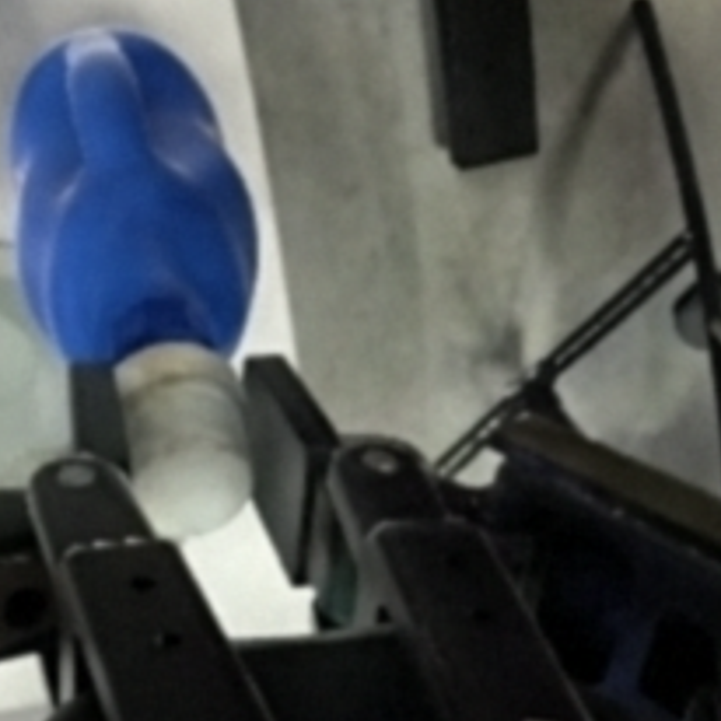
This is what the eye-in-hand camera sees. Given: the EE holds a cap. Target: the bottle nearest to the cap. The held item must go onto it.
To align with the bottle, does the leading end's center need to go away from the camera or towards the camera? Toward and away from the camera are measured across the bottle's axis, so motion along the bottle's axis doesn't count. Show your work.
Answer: Leading end at (170, 403), bottle at (163, 365)
Gap along the axis ≈ 15.0 mm
Pushed straight on, it lands at (160, 355)
Its miss has a component of 10.1 px towards the camera
Scale that way ≈ 4.61 px/mm
Offset = 10.1 / 4.61 = 2.2 mm
So: Away

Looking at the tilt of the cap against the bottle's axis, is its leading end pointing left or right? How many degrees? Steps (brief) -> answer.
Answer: Leading end at (170, 403)
20 mm back along its center line: (187, 478)
If it were straight, that would be at (186, 478)
The difference has a component of 1.3 px right
At about 6.52 px/mm, that's 1.3 / 6.52 = 0.2 mm
Its rear end leans asin(0.2 / 20) = 1° that way, so its leading end points left
So: Left, 1 degree

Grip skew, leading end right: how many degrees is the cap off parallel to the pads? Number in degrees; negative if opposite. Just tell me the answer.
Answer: 1
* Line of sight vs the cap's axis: 36 degrees
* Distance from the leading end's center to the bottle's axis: 2.2 mm
